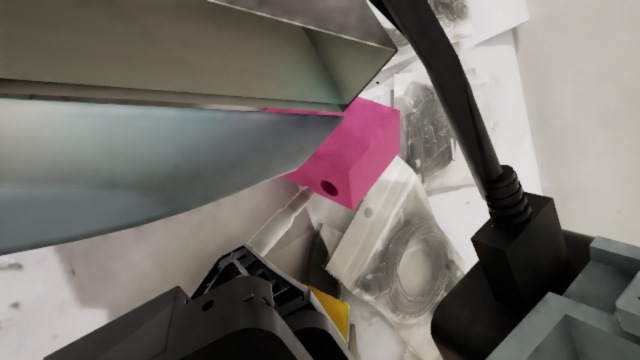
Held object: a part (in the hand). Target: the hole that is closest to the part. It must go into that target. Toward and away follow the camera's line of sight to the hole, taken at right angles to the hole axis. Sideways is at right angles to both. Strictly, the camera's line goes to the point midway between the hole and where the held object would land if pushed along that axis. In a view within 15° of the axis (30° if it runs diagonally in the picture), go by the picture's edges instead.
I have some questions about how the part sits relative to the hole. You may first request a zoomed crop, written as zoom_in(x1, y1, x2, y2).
zoom_in(250, 140, 360, 250)
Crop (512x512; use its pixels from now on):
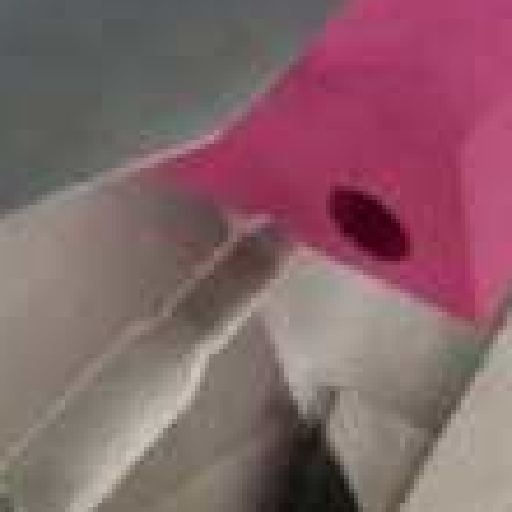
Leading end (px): (277,235)
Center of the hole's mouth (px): (368,225)
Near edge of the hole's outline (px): (385,207)
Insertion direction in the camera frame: [0.58, -0.66, 0.48]
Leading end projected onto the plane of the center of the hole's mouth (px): (293,218)
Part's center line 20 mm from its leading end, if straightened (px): (149,381)

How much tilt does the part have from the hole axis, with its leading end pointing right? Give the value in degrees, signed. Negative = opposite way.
1

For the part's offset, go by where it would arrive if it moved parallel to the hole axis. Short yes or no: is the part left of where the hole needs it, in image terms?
Yes

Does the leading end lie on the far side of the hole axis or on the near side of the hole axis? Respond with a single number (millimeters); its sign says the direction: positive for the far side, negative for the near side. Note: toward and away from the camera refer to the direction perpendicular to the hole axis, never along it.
9
